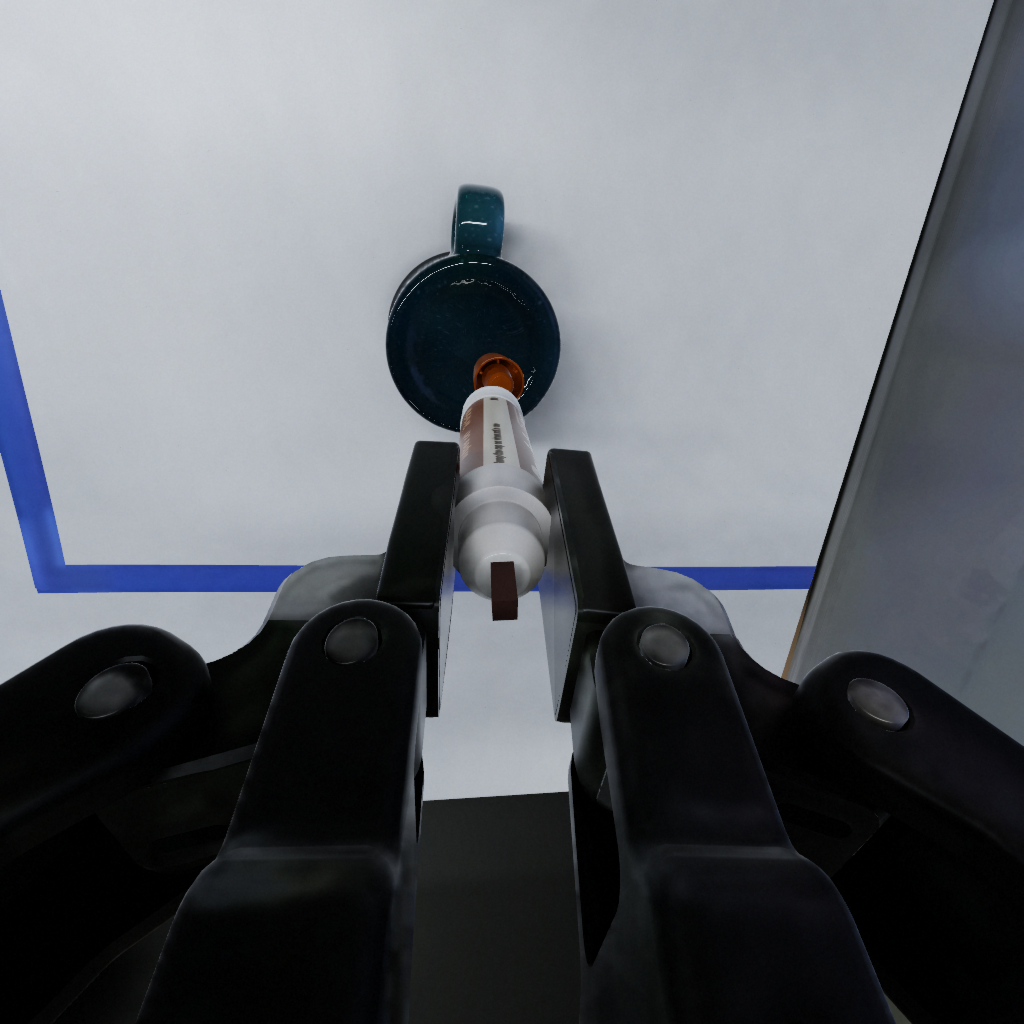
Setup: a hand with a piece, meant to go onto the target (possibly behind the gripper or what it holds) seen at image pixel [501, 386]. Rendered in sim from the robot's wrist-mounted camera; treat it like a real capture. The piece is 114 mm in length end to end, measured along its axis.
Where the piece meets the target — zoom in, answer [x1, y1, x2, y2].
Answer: [410, 340, 540, 470]
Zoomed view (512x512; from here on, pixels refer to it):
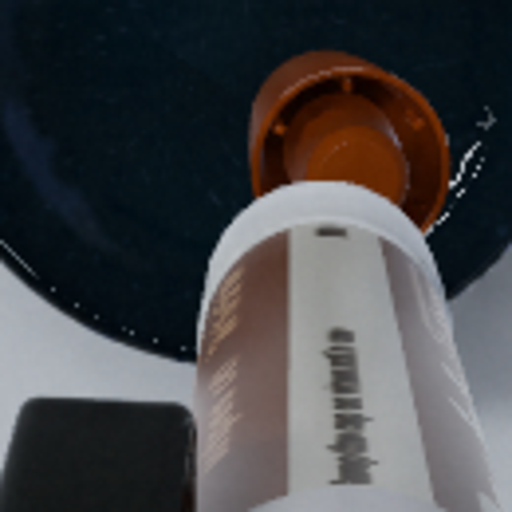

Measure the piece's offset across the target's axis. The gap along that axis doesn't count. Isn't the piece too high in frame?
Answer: No

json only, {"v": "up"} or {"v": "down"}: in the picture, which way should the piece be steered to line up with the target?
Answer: {"v": "up"}

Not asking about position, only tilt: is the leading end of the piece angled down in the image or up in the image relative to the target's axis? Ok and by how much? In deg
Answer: Down, 2°

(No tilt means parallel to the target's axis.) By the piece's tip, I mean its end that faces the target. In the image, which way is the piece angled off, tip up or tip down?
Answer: Tip down

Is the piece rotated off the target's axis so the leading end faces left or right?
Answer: Right

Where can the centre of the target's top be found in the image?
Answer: (359, 181)

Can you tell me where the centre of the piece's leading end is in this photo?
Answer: (322, 298)

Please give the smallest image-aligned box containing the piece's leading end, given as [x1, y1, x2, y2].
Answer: [206, 180, 438, 411]

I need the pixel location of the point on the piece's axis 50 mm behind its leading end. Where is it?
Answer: (335, 478)

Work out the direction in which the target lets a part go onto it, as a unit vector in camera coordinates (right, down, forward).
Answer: [-0.14, -0.39, 0.91]

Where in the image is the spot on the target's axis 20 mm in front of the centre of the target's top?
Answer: (390, 229)

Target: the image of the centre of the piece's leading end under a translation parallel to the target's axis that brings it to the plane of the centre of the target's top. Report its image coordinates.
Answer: (289, 226)

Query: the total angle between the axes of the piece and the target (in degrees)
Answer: 6°
